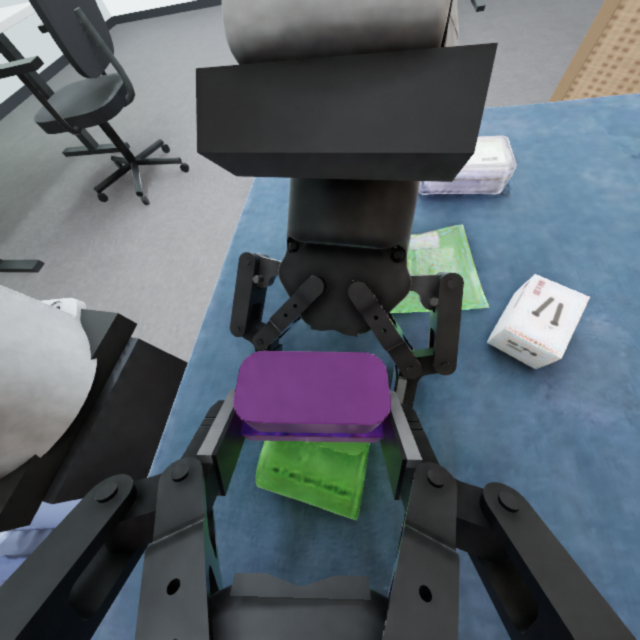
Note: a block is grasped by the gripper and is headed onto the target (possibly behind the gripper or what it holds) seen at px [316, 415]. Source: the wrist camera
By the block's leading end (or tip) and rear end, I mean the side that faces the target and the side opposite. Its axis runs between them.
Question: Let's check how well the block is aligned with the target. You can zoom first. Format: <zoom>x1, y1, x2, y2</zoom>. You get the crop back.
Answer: <zoom>260, 290, 460, 490</zoom>
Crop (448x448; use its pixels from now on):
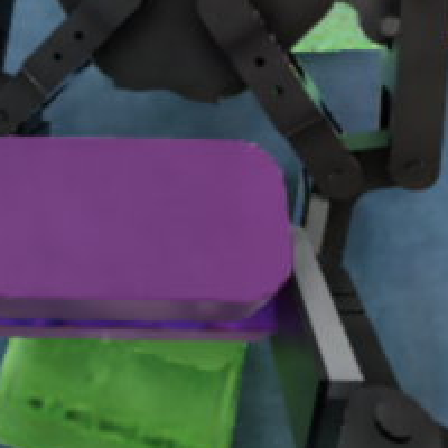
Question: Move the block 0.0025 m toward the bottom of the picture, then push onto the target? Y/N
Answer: No. Tilt the block's rear end 7 degrees left and 5 degrees toward the bottom of the picture, pivoting on its leading end. Turn it 14 degrees clockwise, as seen from its rear end. Then make that move, and guide it straight on.
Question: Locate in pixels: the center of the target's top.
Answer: (126, 281)
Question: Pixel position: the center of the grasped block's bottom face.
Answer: (120, 266)
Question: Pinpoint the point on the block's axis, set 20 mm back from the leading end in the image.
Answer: (119, 244)
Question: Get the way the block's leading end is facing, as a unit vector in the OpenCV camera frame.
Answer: [0.00, 0.53, 0.85]
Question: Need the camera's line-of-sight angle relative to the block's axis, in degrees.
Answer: 13 degrees
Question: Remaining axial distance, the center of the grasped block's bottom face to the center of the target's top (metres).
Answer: Unclear from nearly end-on: probably 0.0020 to 0.0180 m. A side view would help.
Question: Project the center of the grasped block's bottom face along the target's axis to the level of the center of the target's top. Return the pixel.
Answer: (125, 270)
